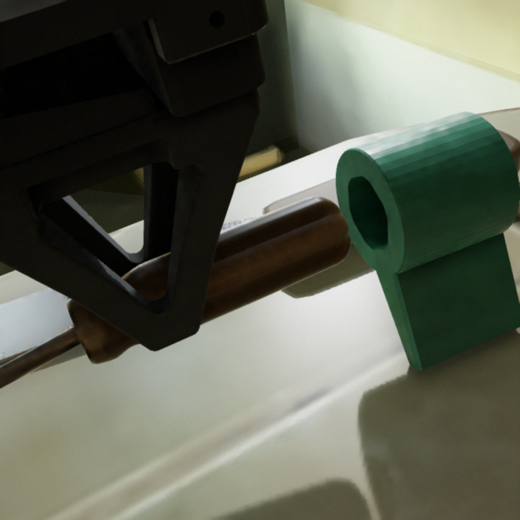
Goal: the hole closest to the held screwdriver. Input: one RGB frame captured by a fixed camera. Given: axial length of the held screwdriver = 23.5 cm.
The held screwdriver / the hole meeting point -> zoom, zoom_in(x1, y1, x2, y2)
zoom_in(120, 50, 440, 370)
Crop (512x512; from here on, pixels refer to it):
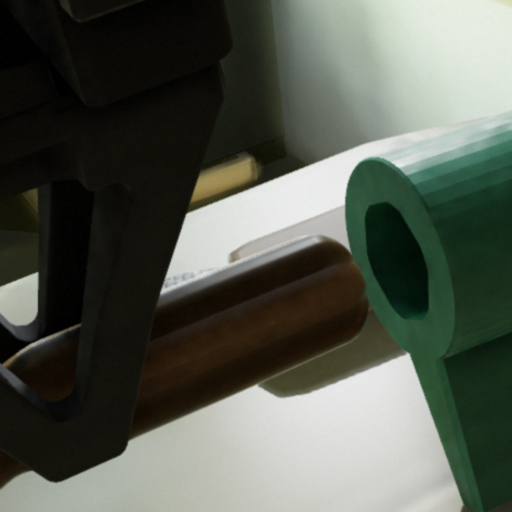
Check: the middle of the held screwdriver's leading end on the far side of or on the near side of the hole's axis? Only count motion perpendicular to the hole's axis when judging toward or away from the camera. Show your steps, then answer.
Leading end at [356, 273], hole at [395, 262]
Gap along the axis ≈ 10.5 mm
Pushed straight in, it lands at [404, 256]
Its miss has a component of 9.8 px to the near side
Scale that way ≈ 2.18 px/mm
Offset = 9.8 / 2.18 = 4.5 mm
Answer: Near side
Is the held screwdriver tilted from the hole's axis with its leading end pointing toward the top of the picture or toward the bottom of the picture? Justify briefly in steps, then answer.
Leading end at [356, 273]
30 mm back along its center line: [215, 338]
If it were straight, that would be at [211, 325]
The difference has a component of 13.6 px toward the bottom of the picture
At about 5.46 px/mm, that's 13.6 / 5.46 = 2.5 mm
Its rear end leans asin(2.5 / 30) = 5° that way, so its leading end points toward the top of the picture
Answer: Up
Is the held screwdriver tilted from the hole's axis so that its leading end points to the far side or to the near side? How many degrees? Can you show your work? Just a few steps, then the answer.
If it were straight, the held screwdriver would be seen about 68° from end-on
It's seen about 71° from end-on
Its rear end leans 71 - 68 = 3° to the far side, so its leading end points to the near side
Answer: Near side, 3 degrees
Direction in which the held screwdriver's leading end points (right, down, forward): [0.89, -0.41, 0.19]
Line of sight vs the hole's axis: 66 degrees
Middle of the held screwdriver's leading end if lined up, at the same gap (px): [348, 279]
